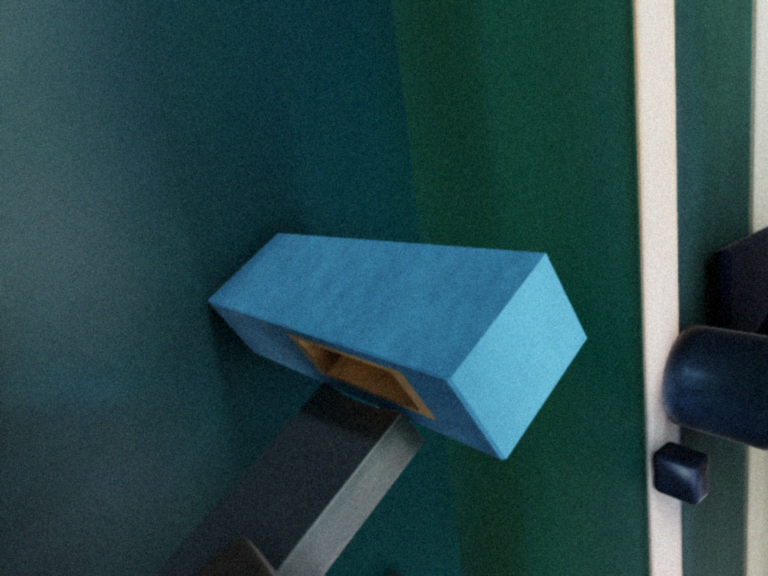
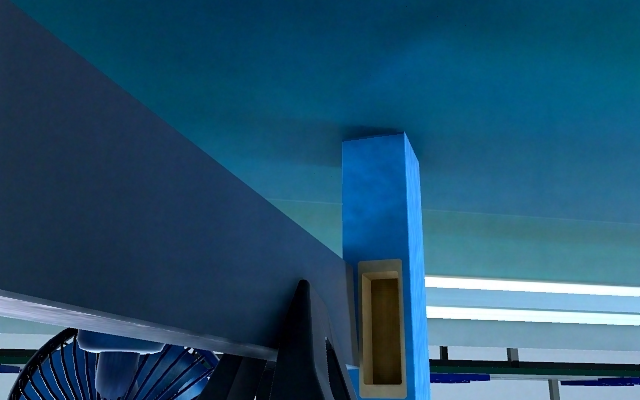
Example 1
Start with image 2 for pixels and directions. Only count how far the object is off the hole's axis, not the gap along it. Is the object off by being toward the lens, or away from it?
Away from the lens, 13.0 mm.
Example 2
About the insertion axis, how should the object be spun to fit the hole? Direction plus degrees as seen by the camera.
CW 4°
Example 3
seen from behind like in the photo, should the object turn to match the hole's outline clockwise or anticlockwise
clockwise
